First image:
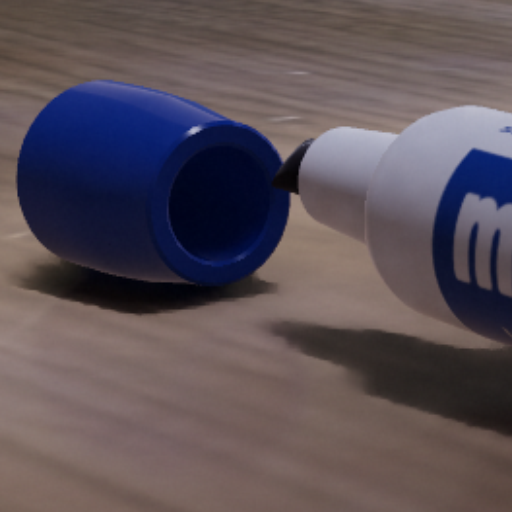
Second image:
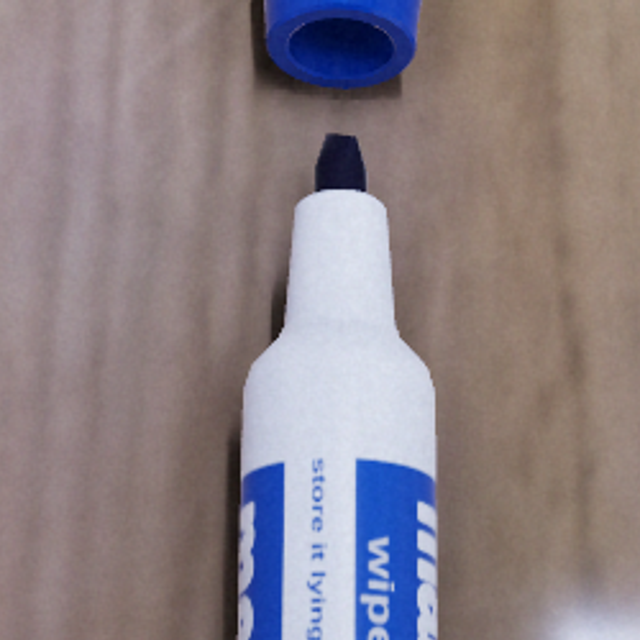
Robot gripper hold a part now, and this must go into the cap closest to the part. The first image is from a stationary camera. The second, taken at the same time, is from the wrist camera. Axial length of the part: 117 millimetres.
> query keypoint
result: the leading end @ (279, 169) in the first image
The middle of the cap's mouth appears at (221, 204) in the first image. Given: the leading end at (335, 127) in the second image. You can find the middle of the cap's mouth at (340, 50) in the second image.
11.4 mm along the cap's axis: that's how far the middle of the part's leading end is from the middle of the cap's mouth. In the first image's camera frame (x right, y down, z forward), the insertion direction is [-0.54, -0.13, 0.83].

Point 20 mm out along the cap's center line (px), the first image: (335, 233)
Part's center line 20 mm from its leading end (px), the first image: (406, 207)
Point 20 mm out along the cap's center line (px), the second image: (335, 230)
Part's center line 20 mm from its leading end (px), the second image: (334, 322)
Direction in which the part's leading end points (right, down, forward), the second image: [0.00, -0.98, 0.20]
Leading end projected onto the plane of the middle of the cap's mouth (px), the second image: (339, 24)
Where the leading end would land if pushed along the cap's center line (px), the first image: (215, 154)
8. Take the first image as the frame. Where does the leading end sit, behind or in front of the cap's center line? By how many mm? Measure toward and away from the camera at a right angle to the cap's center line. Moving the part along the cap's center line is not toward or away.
2 mm in front
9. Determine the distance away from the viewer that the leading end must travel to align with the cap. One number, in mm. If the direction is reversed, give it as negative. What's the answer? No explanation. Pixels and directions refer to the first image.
+2
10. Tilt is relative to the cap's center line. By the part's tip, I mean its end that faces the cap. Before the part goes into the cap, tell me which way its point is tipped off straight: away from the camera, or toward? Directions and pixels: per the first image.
Toward
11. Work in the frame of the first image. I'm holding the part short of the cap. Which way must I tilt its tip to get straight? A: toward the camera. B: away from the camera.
B
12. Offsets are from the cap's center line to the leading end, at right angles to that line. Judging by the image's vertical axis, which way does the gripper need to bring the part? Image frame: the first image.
Down
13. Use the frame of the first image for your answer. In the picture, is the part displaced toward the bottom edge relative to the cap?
No
